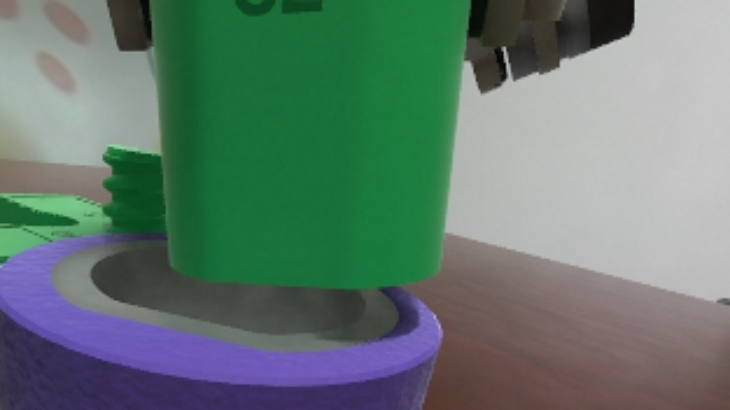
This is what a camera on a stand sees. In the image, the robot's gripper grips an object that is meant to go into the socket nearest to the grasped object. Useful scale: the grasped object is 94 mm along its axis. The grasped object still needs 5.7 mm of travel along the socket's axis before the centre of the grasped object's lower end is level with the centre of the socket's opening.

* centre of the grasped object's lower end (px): (305, 259)

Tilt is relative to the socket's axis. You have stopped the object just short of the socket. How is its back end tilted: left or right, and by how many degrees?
Left, 8°

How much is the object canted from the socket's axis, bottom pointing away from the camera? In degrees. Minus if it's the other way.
-3

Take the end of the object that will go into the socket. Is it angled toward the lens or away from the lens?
Toward the lens
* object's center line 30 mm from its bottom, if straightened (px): (341, 46)
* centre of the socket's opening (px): (235, 281)

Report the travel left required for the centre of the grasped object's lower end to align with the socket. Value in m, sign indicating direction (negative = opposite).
0.0106
